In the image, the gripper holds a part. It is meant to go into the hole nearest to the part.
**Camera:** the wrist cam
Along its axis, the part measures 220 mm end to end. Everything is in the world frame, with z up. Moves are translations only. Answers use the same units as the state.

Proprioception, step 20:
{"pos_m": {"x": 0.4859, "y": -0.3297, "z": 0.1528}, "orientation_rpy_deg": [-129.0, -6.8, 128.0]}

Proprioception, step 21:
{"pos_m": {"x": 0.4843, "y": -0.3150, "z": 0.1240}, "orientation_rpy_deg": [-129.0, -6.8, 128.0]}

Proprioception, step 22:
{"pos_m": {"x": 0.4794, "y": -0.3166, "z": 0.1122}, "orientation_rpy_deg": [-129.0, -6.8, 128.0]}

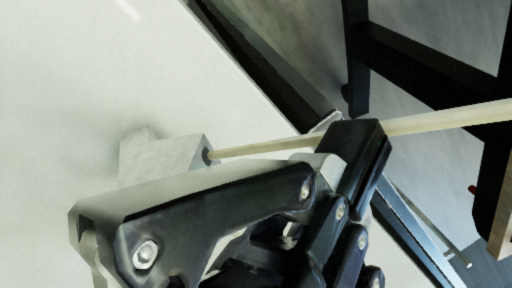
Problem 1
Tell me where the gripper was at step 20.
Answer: {"x": 0.4859, "y": -0.3297, "z": 0.1528}
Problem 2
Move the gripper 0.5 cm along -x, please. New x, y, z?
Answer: {"x": 0.4744, "y": -0.3166, "z": 0.1122}
